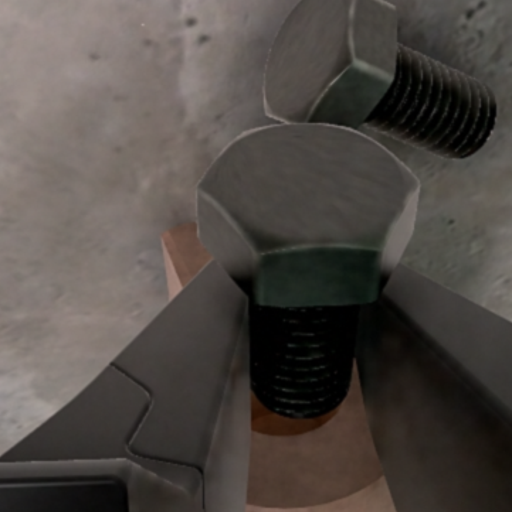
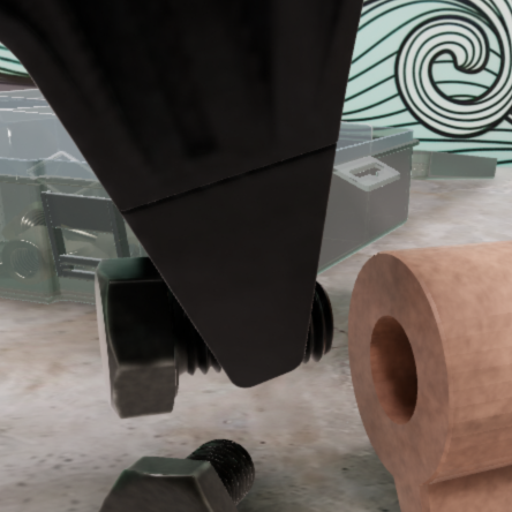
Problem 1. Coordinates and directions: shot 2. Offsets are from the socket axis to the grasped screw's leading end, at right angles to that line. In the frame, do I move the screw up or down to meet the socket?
down
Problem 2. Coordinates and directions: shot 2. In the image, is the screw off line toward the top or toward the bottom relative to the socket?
Toward the top
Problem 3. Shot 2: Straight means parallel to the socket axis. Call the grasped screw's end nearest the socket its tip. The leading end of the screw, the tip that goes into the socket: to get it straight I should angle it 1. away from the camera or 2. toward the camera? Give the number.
1
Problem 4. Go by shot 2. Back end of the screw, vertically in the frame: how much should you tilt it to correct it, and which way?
2.0°, down
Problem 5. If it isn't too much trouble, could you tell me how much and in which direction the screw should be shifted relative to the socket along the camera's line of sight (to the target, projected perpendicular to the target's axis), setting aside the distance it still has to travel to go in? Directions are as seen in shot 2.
2.2 mm away from the camera
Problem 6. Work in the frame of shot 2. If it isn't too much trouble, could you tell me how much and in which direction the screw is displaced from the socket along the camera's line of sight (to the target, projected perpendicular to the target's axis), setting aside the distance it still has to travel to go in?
2.2 mm toward the camera
